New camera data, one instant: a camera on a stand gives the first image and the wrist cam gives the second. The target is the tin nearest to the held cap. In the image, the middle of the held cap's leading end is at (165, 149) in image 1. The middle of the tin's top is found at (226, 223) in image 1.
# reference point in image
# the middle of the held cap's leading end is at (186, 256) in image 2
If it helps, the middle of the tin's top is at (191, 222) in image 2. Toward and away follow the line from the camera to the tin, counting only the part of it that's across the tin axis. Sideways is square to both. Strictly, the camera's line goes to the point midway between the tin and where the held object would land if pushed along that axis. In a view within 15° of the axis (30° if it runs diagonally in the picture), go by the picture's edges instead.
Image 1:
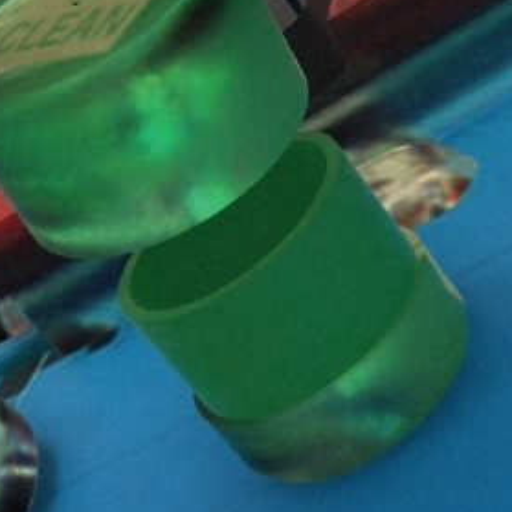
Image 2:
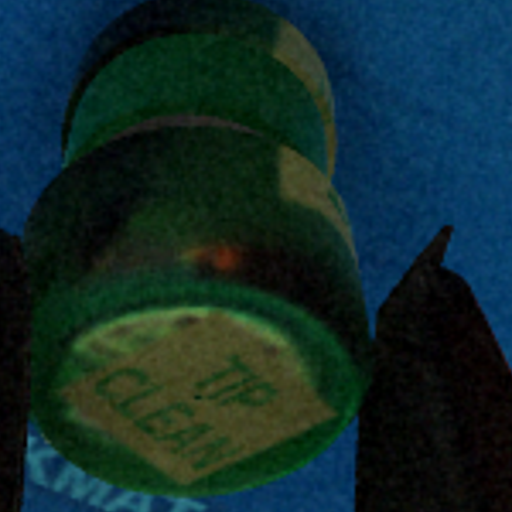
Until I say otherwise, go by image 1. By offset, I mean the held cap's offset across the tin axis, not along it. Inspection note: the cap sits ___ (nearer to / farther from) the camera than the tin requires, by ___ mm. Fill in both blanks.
Farther from, 2.1 mm
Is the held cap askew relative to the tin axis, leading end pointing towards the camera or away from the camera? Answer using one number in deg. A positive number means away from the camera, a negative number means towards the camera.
8
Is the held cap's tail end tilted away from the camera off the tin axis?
no
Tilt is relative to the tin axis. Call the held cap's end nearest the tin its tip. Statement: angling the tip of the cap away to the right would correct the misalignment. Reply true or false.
true
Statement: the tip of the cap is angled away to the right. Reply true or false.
false
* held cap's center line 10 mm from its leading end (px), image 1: (114, 66)
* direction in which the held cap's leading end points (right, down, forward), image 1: [0.41, 0.69, 0.60]
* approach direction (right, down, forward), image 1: [0.55, 0.68, 0.48]
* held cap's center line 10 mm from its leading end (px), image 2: (193, 335)
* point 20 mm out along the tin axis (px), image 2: (178, 350)
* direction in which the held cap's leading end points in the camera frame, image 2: [-0.05, -0.70, 0.71]
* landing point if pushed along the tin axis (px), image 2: (192, 203)
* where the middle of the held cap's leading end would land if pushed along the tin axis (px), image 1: (220, 217)
